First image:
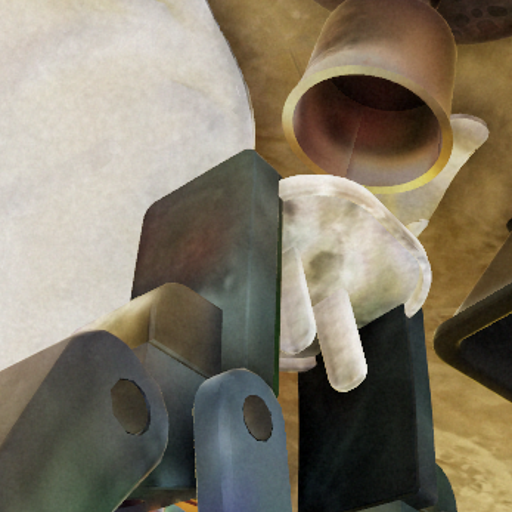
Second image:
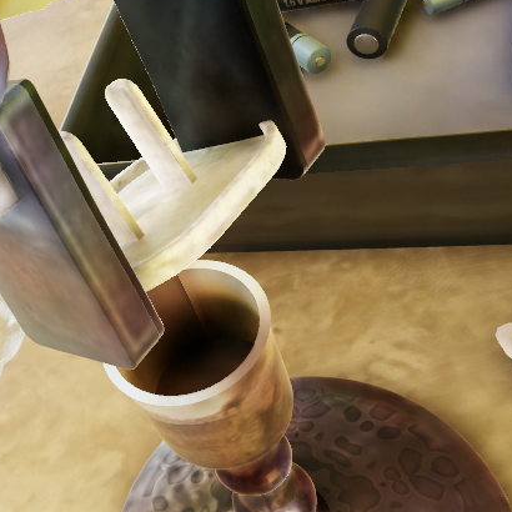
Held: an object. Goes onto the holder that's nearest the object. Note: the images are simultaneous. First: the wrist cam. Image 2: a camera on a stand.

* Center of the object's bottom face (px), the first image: [303, 273]
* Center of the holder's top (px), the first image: [366, 133]
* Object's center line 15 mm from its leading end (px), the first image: [320, 347]
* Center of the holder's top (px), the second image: [182, 328]
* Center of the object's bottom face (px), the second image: [160, 219]
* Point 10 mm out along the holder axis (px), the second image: [163, 292]
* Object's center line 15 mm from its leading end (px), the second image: [102, 132]
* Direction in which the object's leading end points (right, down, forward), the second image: [0.55, 0.77, 0.31]
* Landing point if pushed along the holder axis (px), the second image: [216, 334]
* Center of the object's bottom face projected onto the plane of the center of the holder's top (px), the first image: [340, 148]

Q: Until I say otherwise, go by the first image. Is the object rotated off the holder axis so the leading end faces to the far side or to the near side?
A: Far side

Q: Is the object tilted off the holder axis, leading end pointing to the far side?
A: Yes

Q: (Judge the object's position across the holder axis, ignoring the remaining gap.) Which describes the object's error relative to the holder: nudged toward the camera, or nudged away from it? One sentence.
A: It's nudged away from the camera.

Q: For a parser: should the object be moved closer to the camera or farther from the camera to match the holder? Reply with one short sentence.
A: It should be moved closer to the camera.

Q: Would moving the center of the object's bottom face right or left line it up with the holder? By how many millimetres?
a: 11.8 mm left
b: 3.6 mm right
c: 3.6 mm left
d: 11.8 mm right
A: b

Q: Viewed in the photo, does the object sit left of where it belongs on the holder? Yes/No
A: Yes

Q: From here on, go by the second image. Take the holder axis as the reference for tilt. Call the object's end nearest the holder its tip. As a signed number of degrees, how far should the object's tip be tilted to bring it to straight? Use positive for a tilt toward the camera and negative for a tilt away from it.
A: -23°

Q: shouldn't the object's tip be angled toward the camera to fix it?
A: no
